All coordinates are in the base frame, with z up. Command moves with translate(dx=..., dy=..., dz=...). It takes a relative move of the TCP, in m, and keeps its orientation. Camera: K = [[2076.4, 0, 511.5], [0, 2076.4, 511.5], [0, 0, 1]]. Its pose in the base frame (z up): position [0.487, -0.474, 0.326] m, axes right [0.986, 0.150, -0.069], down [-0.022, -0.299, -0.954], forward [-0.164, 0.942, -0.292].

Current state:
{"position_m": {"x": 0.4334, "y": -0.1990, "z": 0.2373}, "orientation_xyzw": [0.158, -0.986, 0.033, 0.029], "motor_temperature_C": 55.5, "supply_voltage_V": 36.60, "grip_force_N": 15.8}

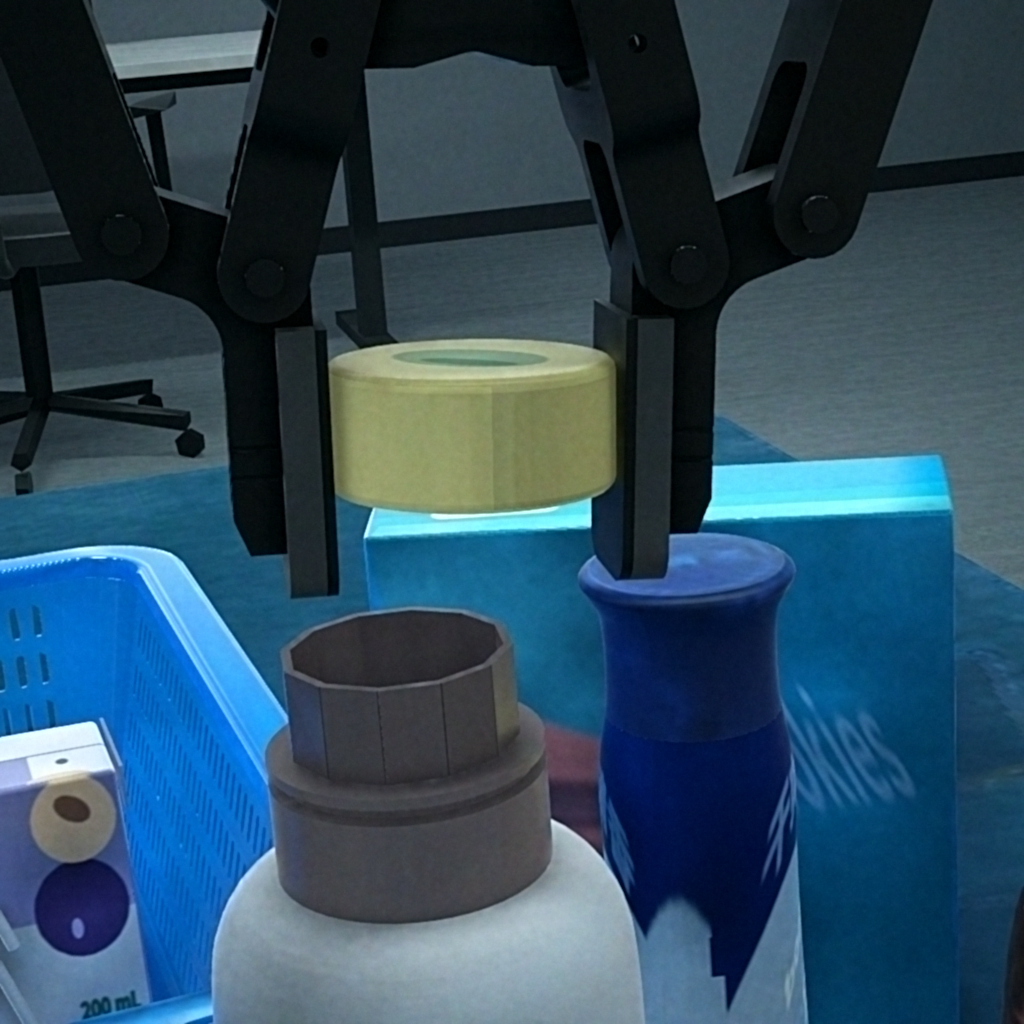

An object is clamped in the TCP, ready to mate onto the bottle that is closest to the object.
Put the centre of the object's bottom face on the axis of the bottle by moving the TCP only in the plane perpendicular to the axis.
translate(dx=-0.0144, dy=0.0052, dz=0.0000)
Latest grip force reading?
15.8 N
